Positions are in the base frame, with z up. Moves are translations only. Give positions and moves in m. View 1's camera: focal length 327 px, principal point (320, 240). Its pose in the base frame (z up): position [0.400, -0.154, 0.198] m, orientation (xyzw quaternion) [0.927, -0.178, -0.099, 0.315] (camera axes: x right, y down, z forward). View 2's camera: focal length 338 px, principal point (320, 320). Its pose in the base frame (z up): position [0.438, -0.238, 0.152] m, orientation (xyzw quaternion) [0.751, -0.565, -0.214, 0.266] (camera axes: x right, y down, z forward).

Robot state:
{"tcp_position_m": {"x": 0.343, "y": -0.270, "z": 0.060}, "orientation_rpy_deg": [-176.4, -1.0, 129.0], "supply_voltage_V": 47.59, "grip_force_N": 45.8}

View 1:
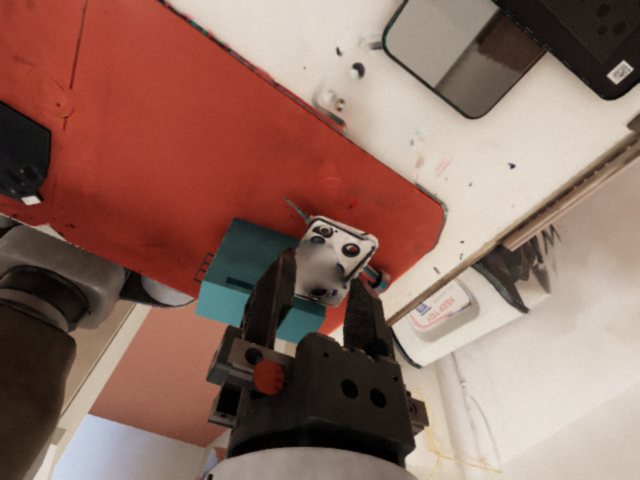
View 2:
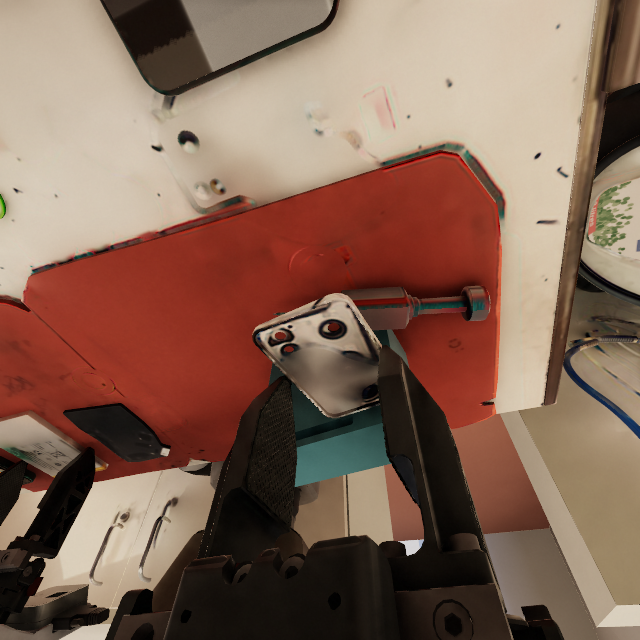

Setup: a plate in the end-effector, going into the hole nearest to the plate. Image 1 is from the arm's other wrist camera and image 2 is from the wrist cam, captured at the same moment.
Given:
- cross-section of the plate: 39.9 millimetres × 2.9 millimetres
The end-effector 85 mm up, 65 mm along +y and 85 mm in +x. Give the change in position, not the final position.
{"x": 0.085, "y": 0.065, "z": 0.085}
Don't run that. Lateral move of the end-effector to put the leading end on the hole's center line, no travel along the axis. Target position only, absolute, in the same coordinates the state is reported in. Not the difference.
{"x": 0.321, "y": -0.249, "z": 0.063}
